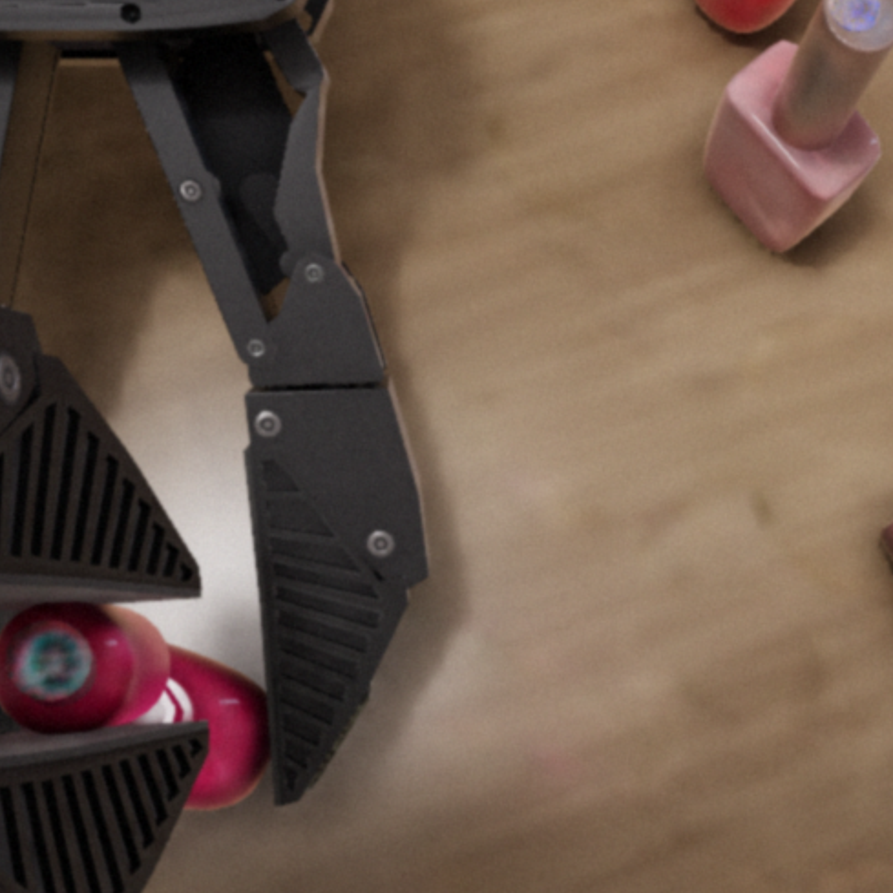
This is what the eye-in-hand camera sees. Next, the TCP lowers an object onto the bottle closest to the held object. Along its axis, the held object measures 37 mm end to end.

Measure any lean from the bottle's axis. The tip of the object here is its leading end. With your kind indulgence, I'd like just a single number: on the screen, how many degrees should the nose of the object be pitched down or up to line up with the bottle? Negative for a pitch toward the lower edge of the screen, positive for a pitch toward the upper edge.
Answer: -4°
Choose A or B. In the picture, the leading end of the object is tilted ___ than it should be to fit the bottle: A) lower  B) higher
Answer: B
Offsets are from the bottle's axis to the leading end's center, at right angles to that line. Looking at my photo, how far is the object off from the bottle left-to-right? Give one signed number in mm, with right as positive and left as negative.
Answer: +2.1 mm
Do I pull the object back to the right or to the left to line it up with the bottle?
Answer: left
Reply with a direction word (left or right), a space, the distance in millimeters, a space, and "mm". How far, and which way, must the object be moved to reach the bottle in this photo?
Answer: left 2.1 mm
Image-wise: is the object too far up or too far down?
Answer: Too far up
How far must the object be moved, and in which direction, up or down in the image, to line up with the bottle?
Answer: 6.3 mm down
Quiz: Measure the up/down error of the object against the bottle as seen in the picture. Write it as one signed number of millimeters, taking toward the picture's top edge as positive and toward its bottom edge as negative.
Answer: +6.3 mm
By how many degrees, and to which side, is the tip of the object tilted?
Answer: 2° to the left
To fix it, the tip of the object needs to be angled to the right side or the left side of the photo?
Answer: It needs to be angled to the right side.
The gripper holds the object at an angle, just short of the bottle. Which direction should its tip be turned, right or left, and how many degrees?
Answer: Right, 2 degrees
